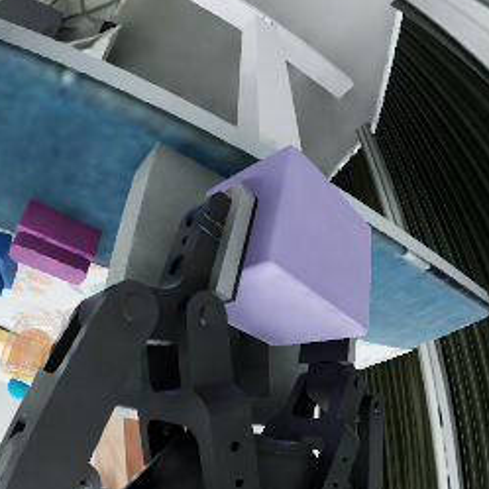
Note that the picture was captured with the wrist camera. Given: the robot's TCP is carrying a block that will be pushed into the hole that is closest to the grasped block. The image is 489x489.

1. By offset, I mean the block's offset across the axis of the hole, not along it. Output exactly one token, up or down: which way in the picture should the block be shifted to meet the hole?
down
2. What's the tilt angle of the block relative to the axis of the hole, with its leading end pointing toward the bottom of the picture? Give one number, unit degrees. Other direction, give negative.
-11
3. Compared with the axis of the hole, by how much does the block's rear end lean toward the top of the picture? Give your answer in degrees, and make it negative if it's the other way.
-11
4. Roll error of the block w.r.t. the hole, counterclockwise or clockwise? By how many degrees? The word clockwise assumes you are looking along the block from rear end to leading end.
6° clockwise
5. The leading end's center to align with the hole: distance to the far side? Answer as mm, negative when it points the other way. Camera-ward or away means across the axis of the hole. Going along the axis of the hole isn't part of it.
-8.6
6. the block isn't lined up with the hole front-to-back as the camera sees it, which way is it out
back, away from the camera
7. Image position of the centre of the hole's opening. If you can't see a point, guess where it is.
(219, 335)
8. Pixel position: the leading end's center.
(239, 272)
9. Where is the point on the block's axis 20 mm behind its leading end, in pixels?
(276, 260)
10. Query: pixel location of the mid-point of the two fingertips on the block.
(287, 252)
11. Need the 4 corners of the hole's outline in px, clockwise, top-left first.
(167, 265), (266, 303), (269, 399), (153, 378)
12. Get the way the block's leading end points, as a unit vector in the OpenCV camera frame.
[-0.72, 0.25, 0.65]
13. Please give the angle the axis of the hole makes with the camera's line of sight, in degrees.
39
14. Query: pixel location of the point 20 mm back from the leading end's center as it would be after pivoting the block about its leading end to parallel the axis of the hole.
(273, 250)
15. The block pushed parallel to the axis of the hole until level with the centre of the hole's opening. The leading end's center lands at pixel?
(210, 290)
